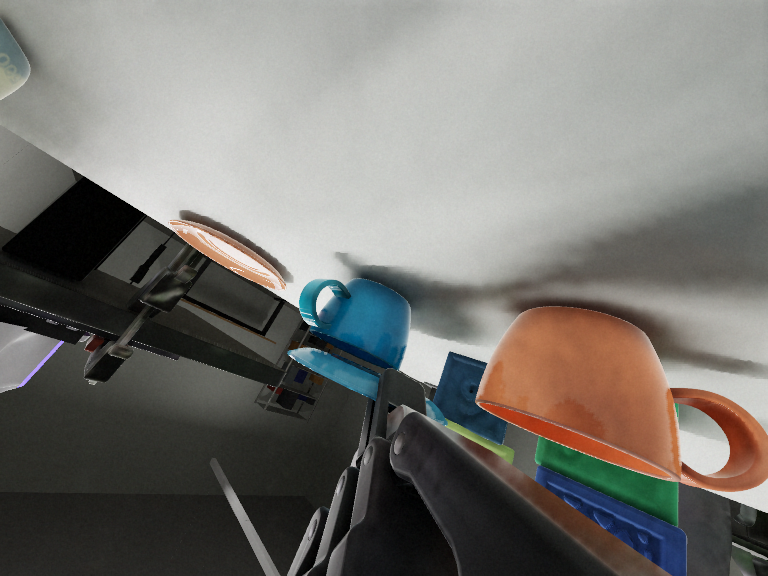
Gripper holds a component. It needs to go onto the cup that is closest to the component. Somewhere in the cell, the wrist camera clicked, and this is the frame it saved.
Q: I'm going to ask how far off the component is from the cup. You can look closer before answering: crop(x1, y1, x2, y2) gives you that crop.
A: crop(210, 300, 480, 570)
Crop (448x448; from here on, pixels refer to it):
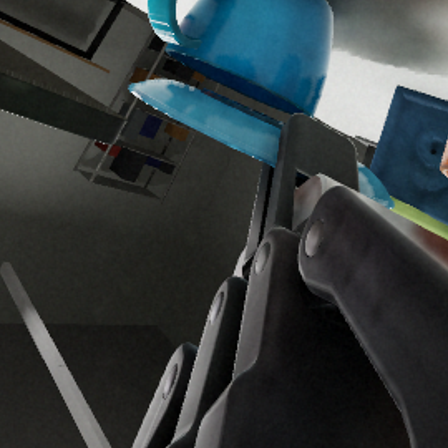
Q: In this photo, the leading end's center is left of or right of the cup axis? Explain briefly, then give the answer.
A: Leading end at [269, 117], cup at [238, 85]
Gap along the axis ≈ 5.2 mm
Pushed straight on, it lands at [275, 103]
Its miss has a component of 41.2 px right
Scale that way ≈ 2.75 px/mm
Offset = 41.2 / 2.75 = 15.0 mm
Answer: Right
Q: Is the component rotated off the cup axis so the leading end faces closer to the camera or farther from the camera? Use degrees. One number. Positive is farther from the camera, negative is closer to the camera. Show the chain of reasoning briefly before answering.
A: If it were straight, the component would be seen about 87° from end-on
It's seen about 91° from end-on
Its back end leans 91 - 87 = 4° farther from the camera, so its leading end points closer to the camera
Answer: -4
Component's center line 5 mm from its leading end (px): [263, 130]
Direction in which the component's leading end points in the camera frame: [0.39, -0.88, 0.28]
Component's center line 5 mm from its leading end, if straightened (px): [263, 130]
